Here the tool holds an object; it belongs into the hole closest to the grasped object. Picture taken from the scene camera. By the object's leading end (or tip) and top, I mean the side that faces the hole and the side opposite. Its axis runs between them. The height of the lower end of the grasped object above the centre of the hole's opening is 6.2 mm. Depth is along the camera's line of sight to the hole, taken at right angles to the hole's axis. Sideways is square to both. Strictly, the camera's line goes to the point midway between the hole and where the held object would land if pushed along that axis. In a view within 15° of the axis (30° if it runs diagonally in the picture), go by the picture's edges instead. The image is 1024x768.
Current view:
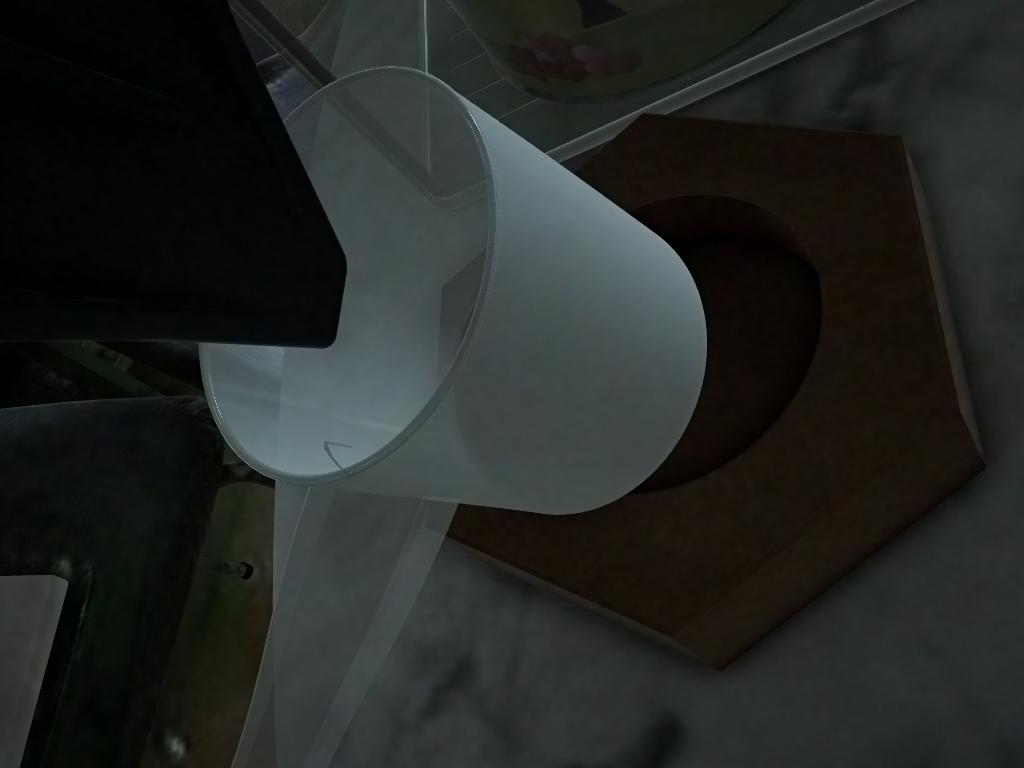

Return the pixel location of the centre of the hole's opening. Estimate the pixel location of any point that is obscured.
(653, 336)

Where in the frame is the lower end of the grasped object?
(574, 364)

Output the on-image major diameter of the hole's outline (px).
341

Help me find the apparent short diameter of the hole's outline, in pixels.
264

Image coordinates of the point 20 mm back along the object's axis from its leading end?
(489, 331)

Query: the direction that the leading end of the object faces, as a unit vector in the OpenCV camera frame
[0.59, 0.20, 0.78]

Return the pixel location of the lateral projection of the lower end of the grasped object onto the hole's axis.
(636, 315)

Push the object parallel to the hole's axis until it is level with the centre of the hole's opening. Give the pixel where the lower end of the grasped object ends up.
(593, 383)

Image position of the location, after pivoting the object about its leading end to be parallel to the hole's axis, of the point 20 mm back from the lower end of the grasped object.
(503, 294)

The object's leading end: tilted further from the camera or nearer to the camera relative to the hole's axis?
Further

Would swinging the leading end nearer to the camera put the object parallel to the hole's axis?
Yes
